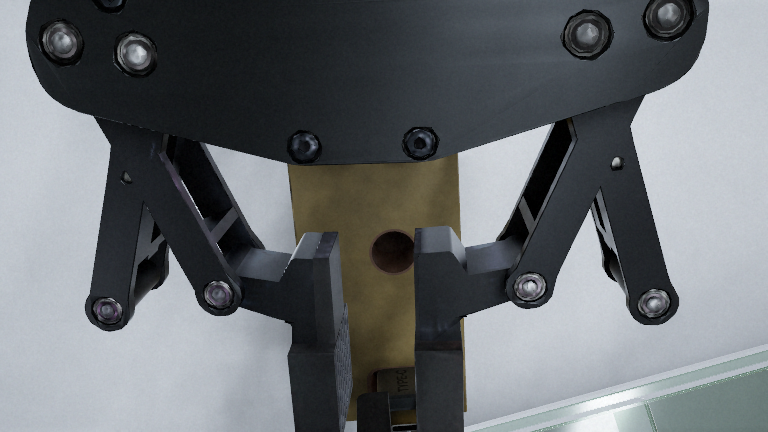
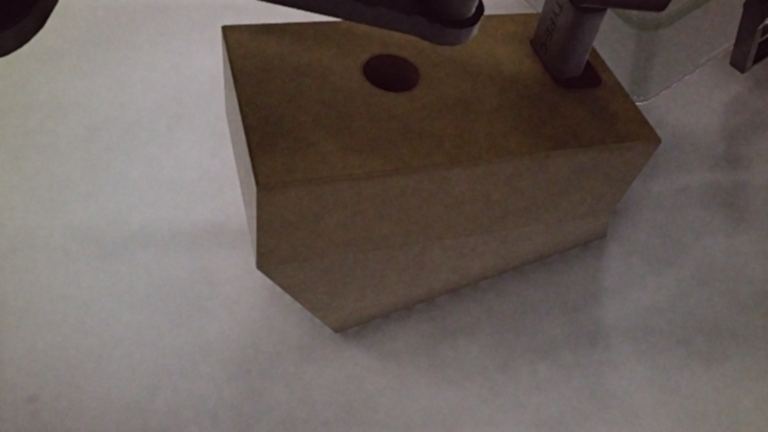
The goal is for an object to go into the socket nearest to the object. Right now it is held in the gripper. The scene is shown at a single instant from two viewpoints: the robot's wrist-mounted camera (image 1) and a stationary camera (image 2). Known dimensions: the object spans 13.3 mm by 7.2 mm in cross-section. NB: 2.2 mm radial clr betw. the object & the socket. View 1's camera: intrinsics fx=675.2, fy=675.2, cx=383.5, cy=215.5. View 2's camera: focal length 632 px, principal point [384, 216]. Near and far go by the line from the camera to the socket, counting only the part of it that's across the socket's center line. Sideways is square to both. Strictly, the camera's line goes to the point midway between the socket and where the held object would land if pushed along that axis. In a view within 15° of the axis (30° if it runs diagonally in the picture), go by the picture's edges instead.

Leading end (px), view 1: [401, 379]
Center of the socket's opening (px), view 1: [402, 386]
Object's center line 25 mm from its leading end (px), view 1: [406, 426]
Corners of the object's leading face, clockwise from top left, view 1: [376, 369], [424, 365], [426, 390], [378, 393]
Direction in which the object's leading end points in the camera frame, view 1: [-0.03, -0.21, 0.98]
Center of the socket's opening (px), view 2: [565, 61]
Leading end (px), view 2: [555, 57]
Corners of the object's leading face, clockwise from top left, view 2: [527, 39], [557, 35], [584, 75], [553, 80]
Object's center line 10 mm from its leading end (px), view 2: [570, 17]
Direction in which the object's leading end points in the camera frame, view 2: [-0.07, 0.59, 0.80]
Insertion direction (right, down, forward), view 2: [-0.16, 0.61, 0.78]
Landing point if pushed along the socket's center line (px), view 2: [553, 63]
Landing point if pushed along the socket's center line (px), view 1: [400, 376]
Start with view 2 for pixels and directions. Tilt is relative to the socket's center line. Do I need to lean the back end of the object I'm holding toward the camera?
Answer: No.
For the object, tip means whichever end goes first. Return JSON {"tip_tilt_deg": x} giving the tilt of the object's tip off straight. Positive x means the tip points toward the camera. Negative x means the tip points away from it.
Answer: {"tip_tilt_deg": -3}
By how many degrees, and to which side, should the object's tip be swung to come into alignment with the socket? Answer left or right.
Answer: 4 degrees, left
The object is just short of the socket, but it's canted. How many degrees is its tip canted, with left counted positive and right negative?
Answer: -4°
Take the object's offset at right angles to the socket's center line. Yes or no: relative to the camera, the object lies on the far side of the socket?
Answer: No
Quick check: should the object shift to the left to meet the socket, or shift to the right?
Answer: It should shift to the right.
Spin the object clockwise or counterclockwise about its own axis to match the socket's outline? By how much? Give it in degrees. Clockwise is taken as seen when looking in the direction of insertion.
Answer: 0°
